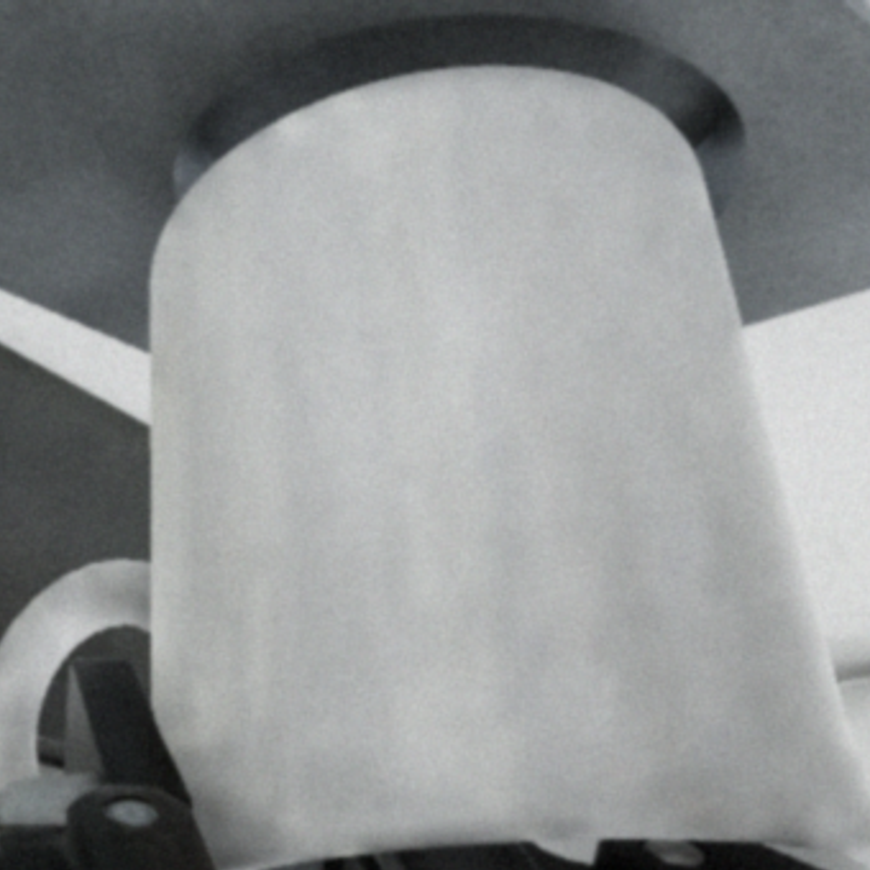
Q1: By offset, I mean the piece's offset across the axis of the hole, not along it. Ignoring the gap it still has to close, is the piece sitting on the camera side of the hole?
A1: Yes
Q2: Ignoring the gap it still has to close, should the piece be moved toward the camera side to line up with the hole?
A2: No
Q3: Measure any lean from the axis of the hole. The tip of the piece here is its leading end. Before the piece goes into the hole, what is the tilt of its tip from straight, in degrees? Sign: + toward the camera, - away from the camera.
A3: -4°
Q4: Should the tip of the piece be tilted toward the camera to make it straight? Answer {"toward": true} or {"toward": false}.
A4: {"toward": true}
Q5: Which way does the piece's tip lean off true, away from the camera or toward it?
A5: Away
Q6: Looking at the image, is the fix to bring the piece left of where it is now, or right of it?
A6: The fix is to bring it right.
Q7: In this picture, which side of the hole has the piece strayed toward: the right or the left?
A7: It has strayed toward the left.
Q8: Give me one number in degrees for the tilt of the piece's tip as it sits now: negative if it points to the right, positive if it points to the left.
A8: +10°
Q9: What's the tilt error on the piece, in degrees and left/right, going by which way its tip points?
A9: 10° left
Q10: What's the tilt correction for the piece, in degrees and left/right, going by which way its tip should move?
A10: 10° right
